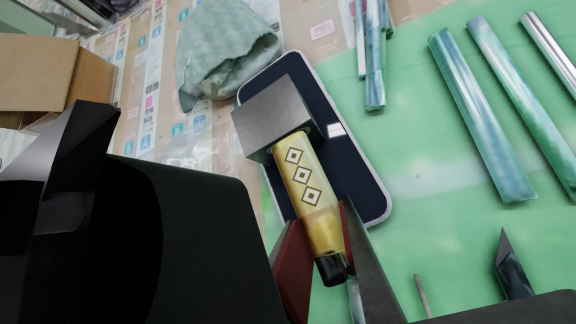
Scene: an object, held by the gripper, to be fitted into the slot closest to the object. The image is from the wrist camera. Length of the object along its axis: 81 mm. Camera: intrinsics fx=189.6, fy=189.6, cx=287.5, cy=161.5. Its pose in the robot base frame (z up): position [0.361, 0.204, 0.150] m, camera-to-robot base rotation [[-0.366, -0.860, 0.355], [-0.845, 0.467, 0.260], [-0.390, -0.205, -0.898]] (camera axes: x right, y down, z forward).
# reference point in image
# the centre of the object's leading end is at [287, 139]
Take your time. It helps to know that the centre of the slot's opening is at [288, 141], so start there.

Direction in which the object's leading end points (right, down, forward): [-0.37, -0.88, 0.32]
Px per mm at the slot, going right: 1.5
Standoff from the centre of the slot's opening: 1.7 mm
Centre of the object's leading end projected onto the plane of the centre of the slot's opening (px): [286, 137]
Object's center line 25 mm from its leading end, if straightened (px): [303, 175]
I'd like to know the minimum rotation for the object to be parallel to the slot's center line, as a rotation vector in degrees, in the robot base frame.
[0, 2, 1]
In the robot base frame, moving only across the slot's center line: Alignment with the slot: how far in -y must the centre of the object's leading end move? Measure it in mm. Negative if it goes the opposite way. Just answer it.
-1.1
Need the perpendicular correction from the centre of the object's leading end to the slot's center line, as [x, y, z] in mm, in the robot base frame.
[0.0, 1.1, -5.6]
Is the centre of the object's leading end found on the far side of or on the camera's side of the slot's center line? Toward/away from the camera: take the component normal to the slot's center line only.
Camera's side
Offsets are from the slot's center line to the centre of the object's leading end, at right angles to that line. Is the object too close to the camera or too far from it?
Too close
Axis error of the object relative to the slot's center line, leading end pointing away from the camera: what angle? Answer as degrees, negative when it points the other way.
-2.3
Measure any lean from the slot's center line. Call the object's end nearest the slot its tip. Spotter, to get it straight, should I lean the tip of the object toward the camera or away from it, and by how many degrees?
Away from the camera, 2.3°
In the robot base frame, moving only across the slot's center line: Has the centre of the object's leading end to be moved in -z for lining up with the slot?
Yes
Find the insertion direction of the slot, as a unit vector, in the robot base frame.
[1.00, 0.00, 0.00]
